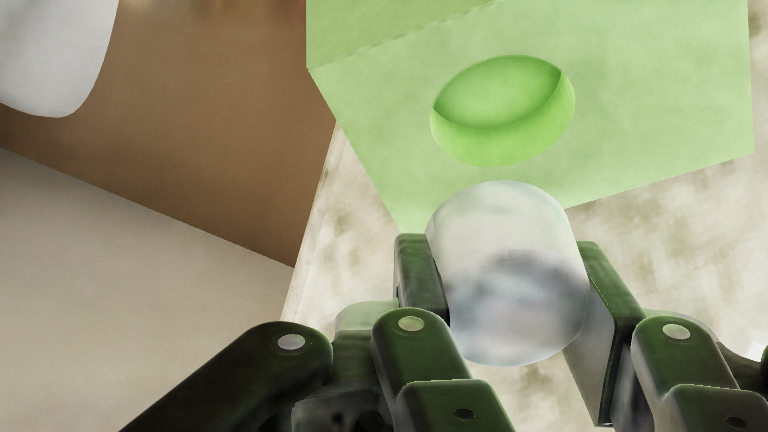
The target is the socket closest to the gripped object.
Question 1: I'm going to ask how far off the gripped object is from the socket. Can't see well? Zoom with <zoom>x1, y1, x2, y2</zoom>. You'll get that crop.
<zoom>290, 0, 700, 410</zoom>
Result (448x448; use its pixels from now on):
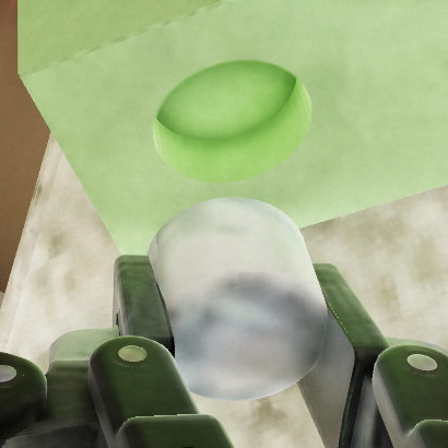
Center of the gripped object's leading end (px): (225, 263)
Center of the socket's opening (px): (232, 125)
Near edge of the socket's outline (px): (218, 63)
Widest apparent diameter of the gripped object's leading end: 161 px
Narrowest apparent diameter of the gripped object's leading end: 124 px
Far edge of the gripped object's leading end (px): (239, 321)
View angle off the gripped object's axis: 39 deg
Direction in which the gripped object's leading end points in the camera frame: [-0.02, -0.59, 0.81]
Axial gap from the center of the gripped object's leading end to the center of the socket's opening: 28.1 mm
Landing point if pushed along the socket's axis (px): (203, 163)
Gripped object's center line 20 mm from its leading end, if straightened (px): (243, 350)
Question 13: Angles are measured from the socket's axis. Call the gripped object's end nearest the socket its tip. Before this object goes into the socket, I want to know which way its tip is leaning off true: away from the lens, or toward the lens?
Away from the lens
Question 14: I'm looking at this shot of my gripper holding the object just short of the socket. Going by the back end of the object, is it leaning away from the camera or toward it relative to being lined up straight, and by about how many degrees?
Toward the camera, 12°
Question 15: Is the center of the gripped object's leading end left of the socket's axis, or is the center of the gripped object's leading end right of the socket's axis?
Left
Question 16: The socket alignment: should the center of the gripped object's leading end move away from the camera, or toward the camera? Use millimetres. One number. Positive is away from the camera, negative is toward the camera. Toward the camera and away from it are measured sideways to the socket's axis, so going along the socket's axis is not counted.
-8.7
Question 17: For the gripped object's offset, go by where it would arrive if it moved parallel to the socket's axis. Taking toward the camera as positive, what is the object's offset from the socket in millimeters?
-8.7 mm
